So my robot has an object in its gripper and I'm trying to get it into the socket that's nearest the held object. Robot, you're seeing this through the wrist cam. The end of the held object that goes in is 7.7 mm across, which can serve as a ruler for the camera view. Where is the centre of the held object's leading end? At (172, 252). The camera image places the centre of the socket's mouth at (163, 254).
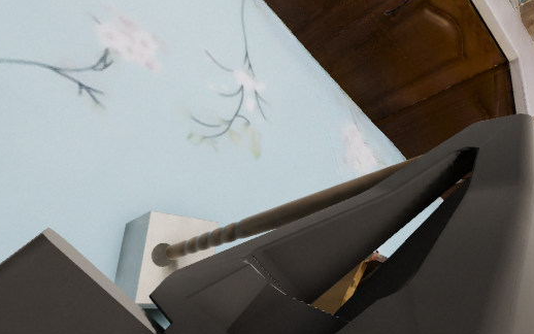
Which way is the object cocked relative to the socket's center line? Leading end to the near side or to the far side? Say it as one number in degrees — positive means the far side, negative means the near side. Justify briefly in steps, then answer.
If it were straight, the object would be seen about 25° from end-on
It's seen about 25° from end-on
Its tail end leans 25 - 25 = 0°
=> 0

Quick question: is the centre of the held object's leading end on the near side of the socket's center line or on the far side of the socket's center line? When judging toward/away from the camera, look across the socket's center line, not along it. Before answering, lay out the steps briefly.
Leading end at (172, 252), socket at (163, 254)
Gap along the axis ≈ 2.4 mm
Pushed straight in, it lands at (170, 253)
Its miss has a component of 7.0 px to the far side
Scale that way ≈ 1.93 px/mm
Offset = 7.0 / 1.93 = 3.6 mm
=> Far side

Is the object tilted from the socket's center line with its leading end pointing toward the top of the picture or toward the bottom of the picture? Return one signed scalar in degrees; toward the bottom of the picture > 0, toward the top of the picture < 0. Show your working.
Leading end at (172, 252)
50 mm back along its center line: (222, 235)
If it were straight, that would be at (223, 235)
The difference has a component of 0.1 px toward the bottom of the picture
At about 2.28 px/mm, that's 0.1 / 2.28 = 0.0 mm
Its tail end leans asin(0.0 / 50) = 0° that way
=> 0
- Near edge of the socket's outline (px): (151, 258)
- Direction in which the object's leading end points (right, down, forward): [-0.71, 0.33, 0.62]
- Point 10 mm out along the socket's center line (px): (171, 251)
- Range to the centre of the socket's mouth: 21.9 cm
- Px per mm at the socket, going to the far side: 2.0
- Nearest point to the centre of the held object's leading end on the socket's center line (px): (165, 254)
